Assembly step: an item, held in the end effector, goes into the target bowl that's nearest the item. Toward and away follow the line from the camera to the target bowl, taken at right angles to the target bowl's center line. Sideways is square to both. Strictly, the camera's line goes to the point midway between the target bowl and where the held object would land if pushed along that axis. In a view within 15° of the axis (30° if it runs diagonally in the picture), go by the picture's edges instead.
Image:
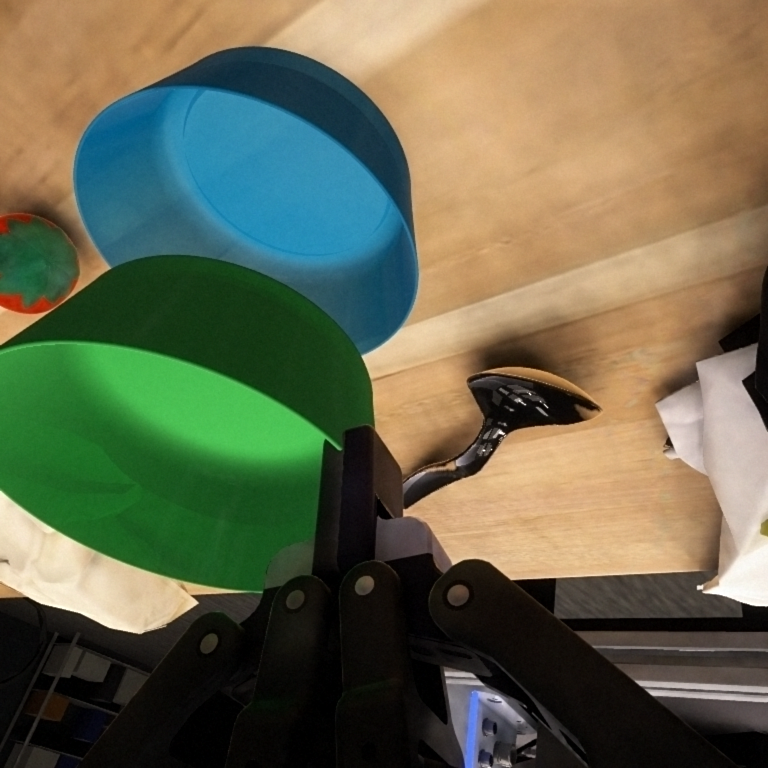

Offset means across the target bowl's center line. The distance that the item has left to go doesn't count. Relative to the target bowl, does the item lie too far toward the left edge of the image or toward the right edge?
It lies too far toward the right edge.

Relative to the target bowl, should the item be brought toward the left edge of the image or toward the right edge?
It should be brought toward the left edge.

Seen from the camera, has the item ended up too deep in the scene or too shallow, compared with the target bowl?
Too deep

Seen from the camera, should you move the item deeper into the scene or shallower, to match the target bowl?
Shallower

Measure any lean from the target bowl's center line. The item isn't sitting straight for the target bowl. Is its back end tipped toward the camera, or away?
Toward
